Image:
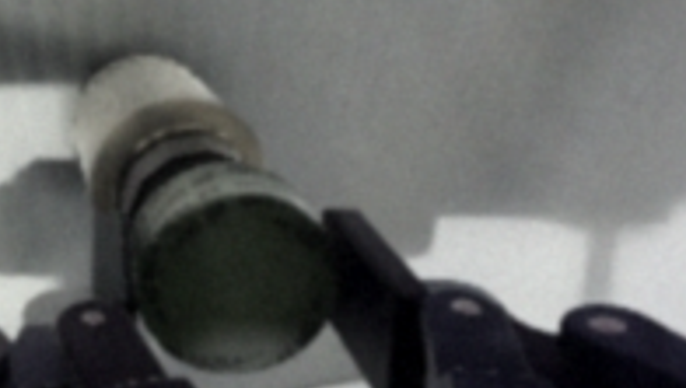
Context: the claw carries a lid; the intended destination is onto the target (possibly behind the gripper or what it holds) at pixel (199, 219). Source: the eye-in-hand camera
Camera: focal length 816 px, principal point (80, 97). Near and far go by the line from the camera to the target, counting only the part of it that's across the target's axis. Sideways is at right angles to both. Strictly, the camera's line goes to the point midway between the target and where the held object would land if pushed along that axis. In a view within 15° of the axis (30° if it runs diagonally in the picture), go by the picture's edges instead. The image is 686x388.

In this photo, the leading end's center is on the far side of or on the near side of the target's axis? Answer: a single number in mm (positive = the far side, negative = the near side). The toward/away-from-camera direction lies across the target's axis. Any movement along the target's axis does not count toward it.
-2.2

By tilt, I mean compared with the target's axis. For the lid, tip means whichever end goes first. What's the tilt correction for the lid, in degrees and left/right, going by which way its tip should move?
5° left

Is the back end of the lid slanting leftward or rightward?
It slants leftward.
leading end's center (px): (223, 251)
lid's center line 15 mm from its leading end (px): (238, 289)
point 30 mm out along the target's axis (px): (235, 278)
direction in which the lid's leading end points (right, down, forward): [-0.02, -0.30, 0.95]
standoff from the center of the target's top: 22.5 mm
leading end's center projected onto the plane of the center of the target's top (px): (198, 210)
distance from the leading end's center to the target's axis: 2.4 mm
